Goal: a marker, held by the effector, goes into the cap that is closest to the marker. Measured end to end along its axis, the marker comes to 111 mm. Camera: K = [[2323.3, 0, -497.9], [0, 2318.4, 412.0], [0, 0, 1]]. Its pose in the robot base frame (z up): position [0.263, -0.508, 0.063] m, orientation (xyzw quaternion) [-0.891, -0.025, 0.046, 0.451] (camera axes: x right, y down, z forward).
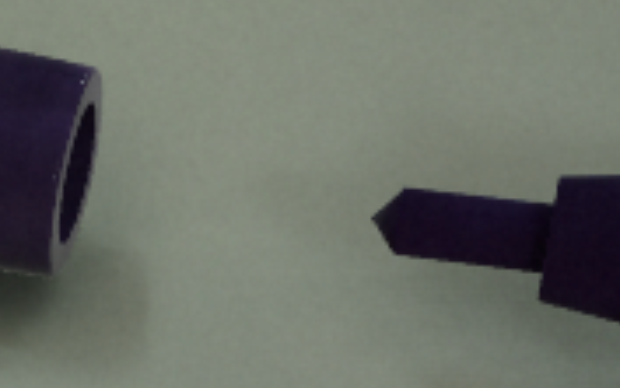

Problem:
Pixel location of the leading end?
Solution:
(371, 217)
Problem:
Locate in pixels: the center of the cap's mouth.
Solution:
(77, 173)
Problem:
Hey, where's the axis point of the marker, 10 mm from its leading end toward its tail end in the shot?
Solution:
(518, 235)
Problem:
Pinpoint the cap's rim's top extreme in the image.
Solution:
(92, 102)
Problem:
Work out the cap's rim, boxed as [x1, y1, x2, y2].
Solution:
[58, 102, 95, 243]
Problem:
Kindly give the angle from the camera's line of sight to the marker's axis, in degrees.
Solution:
86°
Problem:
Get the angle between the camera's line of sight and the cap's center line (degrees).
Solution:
81°
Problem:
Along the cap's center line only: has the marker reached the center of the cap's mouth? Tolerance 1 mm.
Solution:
no
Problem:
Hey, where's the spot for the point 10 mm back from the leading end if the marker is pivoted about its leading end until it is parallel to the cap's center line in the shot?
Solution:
(516, 242)
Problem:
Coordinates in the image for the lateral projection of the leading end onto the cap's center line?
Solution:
(370, 225)
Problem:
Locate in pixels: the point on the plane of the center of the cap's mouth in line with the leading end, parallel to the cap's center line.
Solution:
(73, 165)
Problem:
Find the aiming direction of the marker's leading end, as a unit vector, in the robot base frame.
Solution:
[-0.94, 0.34, -0.05]
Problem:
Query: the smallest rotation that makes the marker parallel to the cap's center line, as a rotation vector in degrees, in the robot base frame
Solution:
[1, 4, 0]
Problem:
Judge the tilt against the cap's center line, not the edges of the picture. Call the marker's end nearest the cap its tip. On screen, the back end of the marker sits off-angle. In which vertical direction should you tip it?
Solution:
Down
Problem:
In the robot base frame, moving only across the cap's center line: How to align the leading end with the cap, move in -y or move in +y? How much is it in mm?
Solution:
+y, 2.1 mm
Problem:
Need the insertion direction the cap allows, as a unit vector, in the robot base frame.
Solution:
[-0.94, 0.34, 0.01]
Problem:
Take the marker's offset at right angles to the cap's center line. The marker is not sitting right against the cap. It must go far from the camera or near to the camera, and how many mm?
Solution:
Far from the camera, by 2.9 mm.
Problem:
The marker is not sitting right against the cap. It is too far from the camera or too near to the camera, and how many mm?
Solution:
Too near to the camera, by 2.9 mm.
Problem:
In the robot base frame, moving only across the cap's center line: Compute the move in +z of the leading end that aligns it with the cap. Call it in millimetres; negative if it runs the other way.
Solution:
-2.0
